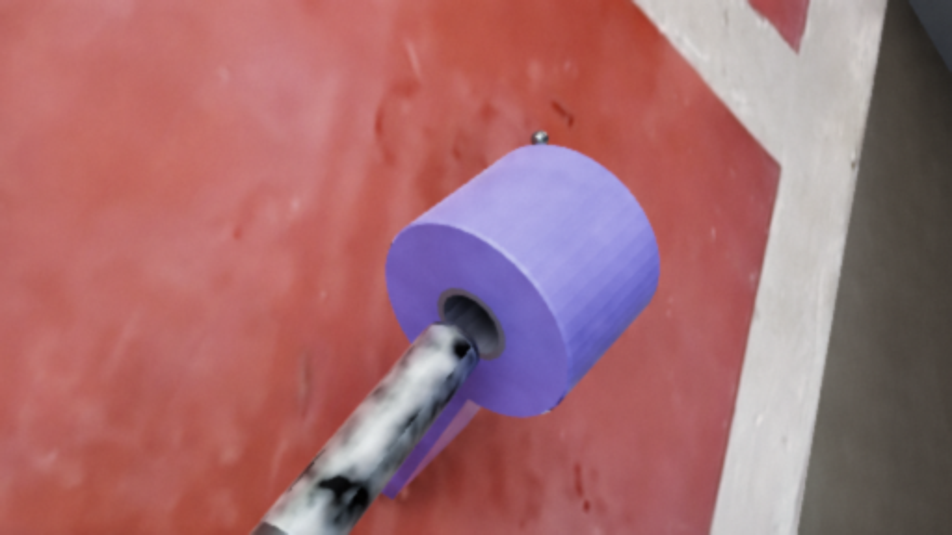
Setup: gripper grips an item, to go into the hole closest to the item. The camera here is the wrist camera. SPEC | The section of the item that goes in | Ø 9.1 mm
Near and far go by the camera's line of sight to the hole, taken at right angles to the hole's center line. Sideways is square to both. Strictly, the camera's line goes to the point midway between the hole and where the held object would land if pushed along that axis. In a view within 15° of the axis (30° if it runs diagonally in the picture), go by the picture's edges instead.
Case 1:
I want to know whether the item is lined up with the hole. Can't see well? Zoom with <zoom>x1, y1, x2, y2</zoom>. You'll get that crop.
<zoom>300, 230, 580, 510</zoom>
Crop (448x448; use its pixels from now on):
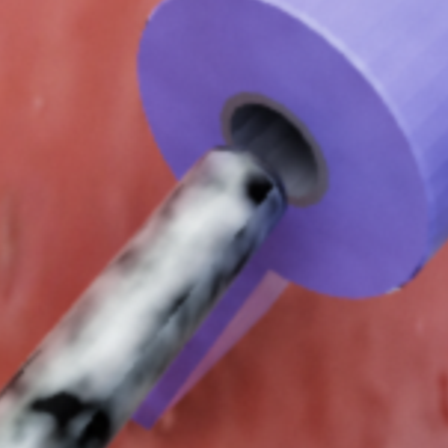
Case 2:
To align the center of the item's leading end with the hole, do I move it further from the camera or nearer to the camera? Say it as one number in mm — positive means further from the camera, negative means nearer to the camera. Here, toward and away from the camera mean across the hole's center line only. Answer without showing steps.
-1.5
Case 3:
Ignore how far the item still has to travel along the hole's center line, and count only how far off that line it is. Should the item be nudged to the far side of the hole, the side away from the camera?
No
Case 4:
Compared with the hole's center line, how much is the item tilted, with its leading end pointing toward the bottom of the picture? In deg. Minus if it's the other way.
-7.5
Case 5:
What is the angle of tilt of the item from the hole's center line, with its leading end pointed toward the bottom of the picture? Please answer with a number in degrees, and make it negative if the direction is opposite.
-7.5
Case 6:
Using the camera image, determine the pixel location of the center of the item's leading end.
(250, 177)
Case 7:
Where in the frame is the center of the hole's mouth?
(273, 150)
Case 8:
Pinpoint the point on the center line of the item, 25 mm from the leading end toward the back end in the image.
(84, 381)
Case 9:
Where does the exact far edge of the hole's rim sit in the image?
(250, 171)
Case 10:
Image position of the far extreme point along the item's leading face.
(229, 195)
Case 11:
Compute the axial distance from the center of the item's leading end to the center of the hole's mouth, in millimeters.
2.8 mm
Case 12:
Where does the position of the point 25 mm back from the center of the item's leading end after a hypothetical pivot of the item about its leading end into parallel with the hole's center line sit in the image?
(54, 353)
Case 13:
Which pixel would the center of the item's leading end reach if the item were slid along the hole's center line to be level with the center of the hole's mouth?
(269, 160)
